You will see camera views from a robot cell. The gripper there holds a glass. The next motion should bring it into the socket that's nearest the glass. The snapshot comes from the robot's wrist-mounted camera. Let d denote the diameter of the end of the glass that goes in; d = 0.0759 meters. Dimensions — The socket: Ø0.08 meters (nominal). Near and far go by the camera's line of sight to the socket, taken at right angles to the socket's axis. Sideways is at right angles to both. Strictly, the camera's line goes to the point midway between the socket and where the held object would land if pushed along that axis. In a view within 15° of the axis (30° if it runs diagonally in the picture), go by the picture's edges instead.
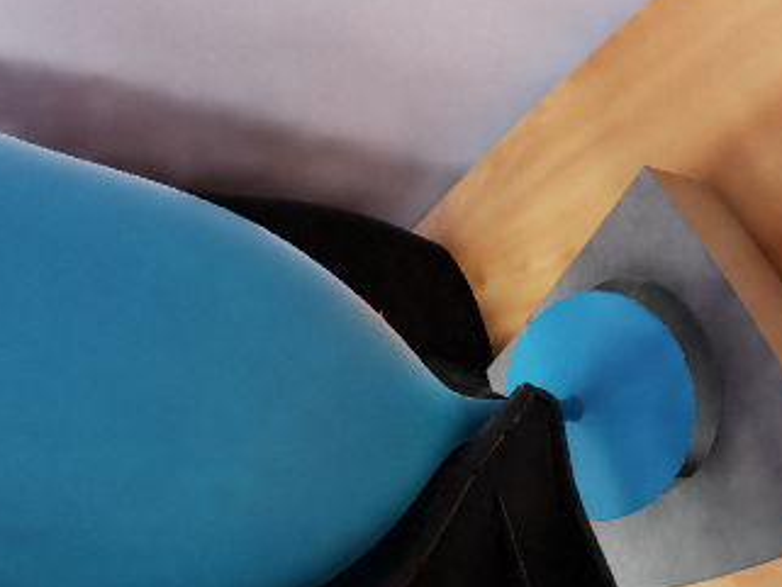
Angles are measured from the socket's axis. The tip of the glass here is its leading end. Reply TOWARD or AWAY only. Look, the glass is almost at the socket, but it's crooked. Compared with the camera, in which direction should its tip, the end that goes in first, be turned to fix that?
TOWARD
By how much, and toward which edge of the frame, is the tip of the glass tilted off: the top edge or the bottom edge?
3° toward the bottom edge
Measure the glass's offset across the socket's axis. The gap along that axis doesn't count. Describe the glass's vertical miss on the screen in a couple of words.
Too far down
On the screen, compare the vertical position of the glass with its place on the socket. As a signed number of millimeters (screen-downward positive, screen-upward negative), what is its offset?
+3.3 mm
